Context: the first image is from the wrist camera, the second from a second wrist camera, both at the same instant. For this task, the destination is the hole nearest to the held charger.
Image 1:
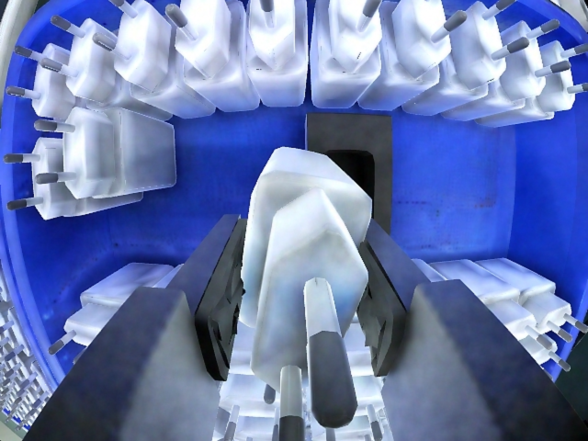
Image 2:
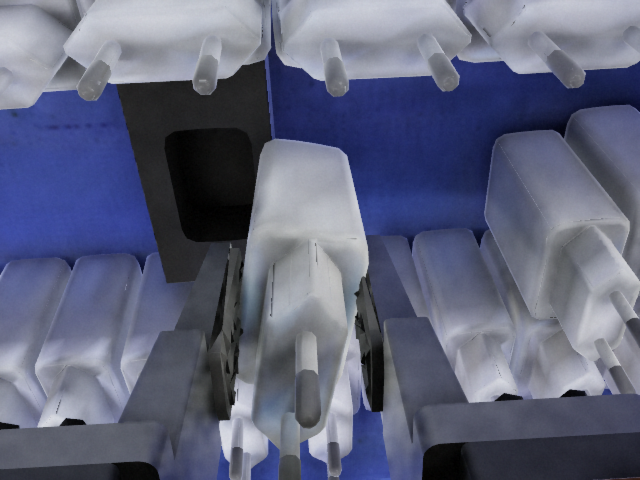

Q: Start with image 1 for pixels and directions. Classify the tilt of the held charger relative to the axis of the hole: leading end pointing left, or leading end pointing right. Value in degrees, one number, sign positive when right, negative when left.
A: -1
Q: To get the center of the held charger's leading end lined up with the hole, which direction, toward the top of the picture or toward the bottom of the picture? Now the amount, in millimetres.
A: 1 mm up
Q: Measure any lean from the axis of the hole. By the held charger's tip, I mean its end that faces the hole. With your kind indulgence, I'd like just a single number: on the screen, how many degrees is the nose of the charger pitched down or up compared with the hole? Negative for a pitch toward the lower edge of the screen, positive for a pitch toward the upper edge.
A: +10°
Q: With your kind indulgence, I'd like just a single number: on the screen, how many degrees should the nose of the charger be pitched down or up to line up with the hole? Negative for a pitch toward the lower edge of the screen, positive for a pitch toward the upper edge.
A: -10°
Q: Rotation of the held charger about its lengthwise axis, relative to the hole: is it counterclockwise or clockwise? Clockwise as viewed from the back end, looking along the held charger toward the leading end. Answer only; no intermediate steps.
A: Clockwise
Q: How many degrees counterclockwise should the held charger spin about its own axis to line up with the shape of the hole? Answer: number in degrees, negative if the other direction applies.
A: 12
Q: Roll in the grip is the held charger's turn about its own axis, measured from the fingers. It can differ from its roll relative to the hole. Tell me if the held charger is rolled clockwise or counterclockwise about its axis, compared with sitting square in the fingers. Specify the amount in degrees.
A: 12° clockwise
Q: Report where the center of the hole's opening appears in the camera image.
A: (348, 194)
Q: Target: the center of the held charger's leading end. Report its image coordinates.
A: (294, 198)
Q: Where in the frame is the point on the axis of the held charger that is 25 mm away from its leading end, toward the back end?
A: (295, 220)
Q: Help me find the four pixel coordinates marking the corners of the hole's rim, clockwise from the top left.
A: (320, 149), (374, 150), (372, 236), (320, 237)
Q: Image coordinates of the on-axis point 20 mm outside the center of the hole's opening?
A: (358, 198)
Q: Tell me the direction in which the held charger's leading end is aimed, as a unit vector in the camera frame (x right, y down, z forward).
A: [-0.01, -0.36, 0.93]
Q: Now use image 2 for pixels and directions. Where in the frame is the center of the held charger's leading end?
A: (296, 206)
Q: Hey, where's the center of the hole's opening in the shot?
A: (215, 188)
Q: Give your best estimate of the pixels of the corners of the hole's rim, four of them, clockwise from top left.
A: (160, 131), (249, 126), (262, 238), (184, 243)
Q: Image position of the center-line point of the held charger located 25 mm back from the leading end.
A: (296, 249)
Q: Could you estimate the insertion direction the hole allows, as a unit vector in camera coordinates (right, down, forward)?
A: [-0.07, -0.62, 0.78]
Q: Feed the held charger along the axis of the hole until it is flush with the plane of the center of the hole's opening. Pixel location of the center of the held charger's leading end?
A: (294, 182)
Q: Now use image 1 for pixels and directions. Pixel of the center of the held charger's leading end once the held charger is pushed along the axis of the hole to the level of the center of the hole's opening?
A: (294, 195)
